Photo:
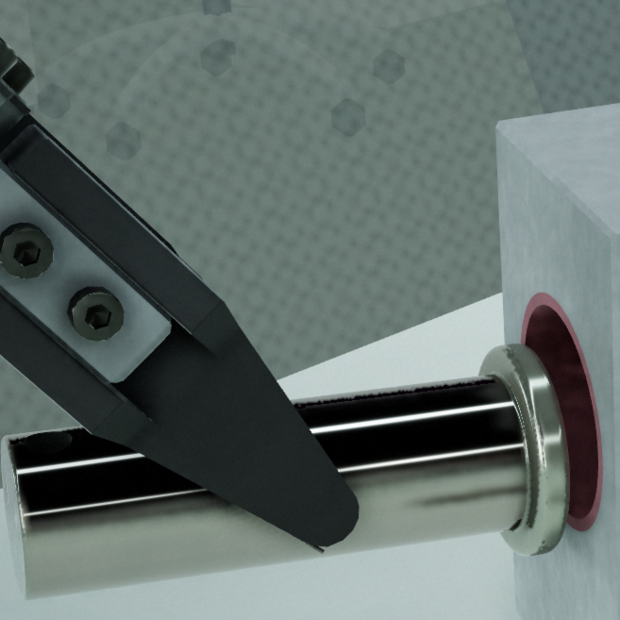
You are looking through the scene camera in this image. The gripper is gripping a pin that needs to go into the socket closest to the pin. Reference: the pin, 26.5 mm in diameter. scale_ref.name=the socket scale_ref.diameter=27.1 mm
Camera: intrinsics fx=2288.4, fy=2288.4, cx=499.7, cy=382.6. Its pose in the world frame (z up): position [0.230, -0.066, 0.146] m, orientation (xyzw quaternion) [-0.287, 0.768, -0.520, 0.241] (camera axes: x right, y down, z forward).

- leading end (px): (536, 447)
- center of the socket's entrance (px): (559, 412)
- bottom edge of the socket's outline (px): (579, 519)
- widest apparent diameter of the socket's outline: 217 px
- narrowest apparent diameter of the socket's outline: 63 px
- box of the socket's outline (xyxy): [524, 305, 598, 518]
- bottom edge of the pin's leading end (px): (551, 552)
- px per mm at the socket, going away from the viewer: 2.3
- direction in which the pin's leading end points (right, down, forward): [0.95, -0.12, 0.29]
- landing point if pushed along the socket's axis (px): (561, 442)
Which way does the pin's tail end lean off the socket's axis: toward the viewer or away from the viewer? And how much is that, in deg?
toward, 1.4°
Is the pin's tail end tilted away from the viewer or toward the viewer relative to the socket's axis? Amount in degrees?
toward, 1.4°
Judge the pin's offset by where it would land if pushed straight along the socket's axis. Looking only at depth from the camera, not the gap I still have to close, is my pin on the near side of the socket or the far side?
It's on the far side.
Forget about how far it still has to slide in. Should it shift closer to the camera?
Yes
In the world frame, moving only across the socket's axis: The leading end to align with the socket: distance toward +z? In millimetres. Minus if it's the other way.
4
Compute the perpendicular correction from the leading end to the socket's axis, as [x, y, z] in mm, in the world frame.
[-0.2, 0.1, 4.2]
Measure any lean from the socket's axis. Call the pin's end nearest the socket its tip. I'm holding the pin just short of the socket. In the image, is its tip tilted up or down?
Down
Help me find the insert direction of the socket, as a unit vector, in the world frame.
[-0.47, -0.88, 0.00]
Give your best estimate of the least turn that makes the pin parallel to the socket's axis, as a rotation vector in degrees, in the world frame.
[-3, 1, 0]
